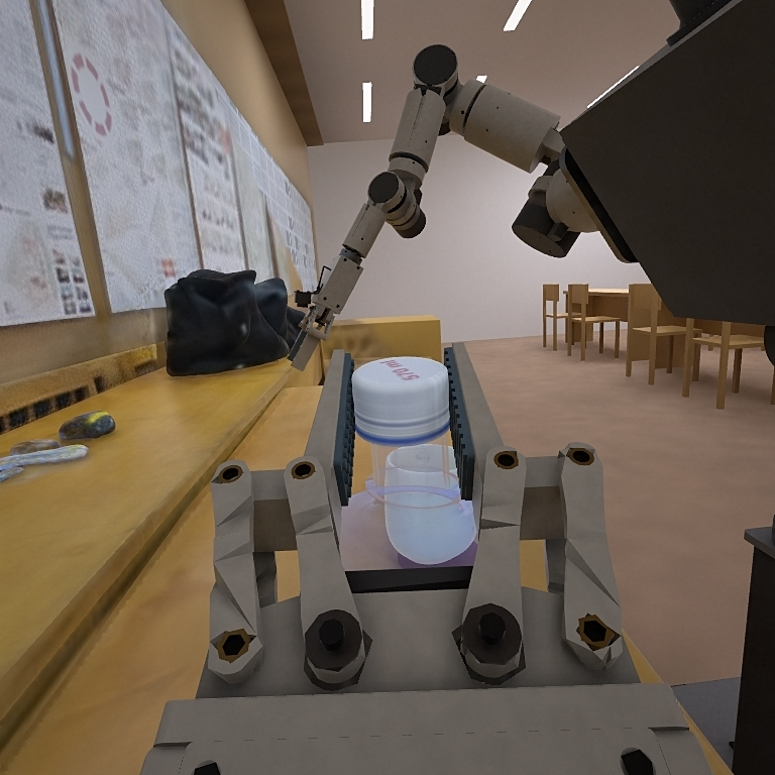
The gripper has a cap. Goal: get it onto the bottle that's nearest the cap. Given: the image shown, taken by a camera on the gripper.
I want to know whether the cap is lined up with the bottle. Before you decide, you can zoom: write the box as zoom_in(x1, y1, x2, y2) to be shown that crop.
zoom_in(340, 320, 500, 480)
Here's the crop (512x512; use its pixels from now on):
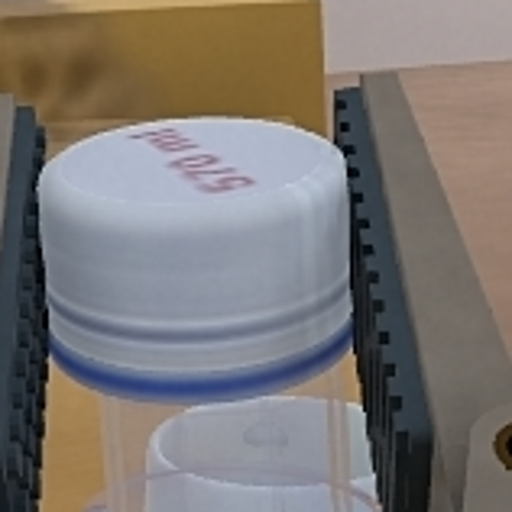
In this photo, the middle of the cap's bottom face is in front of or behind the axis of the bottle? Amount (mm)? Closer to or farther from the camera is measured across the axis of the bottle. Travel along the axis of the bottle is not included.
Behind, 2.9 mm
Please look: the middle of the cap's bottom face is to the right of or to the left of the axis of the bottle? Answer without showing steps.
Left
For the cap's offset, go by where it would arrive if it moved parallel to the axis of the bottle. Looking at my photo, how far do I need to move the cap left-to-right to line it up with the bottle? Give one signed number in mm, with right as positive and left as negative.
+1.7 mm
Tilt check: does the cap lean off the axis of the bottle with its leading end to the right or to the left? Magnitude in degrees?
0 deg
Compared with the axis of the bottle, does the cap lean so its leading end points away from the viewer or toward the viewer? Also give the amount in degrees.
Away, 8 deg
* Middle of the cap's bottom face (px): x=201, y=336
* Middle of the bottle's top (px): x=219, y=374
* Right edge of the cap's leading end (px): x=354, y=327
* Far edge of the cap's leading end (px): x=198, y=277
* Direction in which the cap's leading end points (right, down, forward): [0.07, 0.94, 0.35]
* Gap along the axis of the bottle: 3.7 mm
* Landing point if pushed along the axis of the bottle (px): x=203, y=367
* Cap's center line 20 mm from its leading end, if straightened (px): x=189, y=159
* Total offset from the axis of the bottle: 3.3 mm
